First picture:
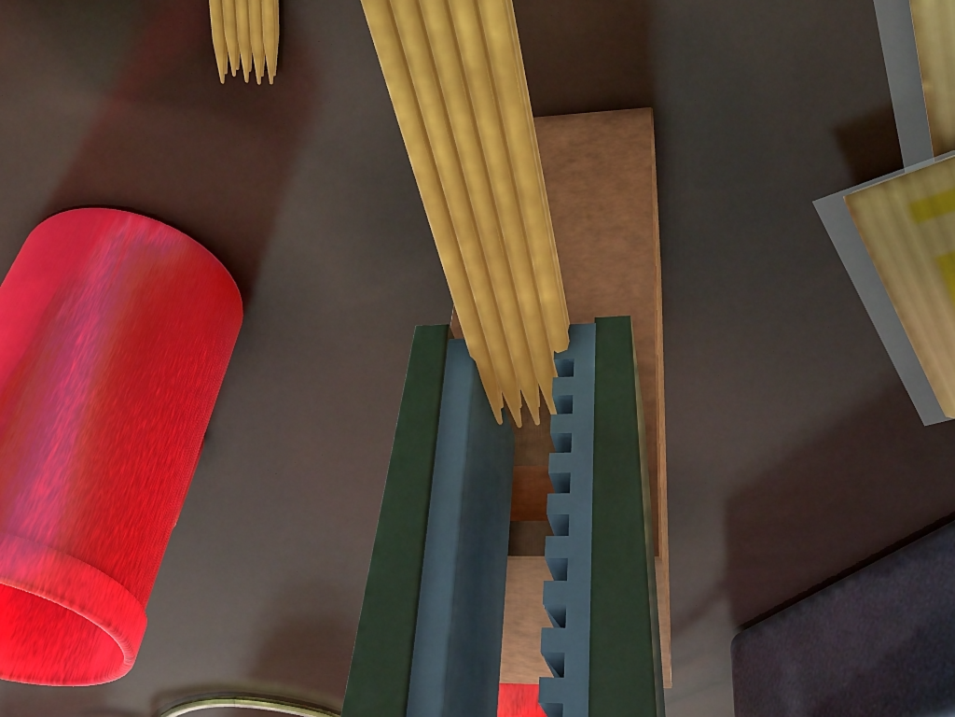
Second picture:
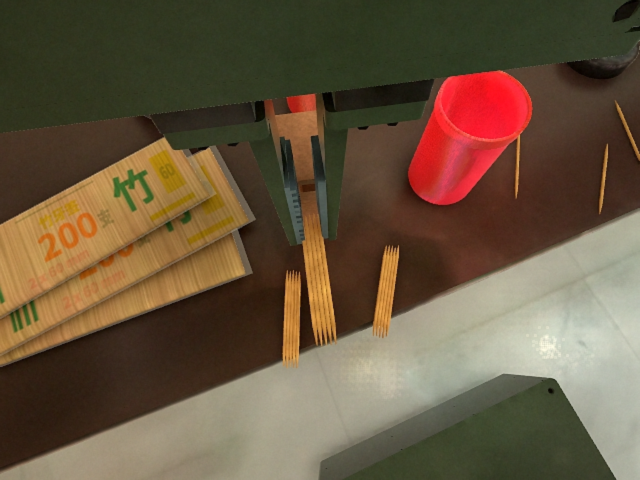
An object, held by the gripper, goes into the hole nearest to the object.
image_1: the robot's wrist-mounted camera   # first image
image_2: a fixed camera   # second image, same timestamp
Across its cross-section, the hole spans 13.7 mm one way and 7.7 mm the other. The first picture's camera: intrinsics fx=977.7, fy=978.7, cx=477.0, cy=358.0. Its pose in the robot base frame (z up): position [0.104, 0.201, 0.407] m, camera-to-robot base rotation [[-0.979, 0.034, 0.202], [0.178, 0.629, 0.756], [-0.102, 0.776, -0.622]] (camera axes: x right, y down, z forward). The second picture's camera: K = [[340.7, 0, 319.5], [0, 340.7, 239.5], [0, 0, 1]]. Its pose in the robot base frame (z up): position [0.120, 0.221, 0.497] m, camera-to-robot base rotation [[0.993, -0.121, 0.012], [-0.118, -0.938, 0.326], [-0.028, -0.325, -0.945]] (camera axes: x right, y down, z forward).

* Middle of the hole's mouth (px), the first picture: (522, 492)
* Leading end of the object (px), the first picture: (538, 418)
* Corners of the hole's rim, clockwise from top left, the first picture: (470, 466), (580, 465), (578, 520), (463, 521)
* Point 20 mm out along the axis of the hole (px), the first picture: (495, 392)
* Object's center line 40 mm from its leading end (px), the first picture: (467, 120)
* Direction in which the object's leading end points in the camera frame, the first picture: [0.19, 0.63, 0.76]
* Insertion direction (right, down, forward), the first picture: [0.18, 0.63, 0.76]
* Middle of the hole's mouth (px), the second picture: (313, 187)
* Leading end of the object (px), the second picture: (309, 214)
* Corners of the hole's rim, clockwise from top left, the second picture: (299, 185), (327, 182), (327, 189), (300, 192)
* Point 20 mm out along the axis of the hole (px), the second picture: (318, 224)
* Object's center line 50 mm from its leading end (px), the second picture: (322, 319)
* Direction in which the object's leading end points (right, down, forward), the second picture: [-0.13, -0.94, 0.33]
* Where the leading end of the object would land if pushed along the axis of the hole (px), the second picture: (306, 189)
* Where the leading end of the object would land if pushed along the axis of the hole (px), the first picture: (553, 485)
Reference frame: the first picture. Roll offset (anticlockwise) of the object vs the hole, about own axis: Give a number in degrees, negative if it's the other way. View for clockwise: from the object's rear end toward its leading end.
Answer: 1
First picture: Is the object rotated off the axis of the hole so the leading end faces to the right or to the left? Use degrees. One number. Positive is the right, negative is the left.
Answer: 1
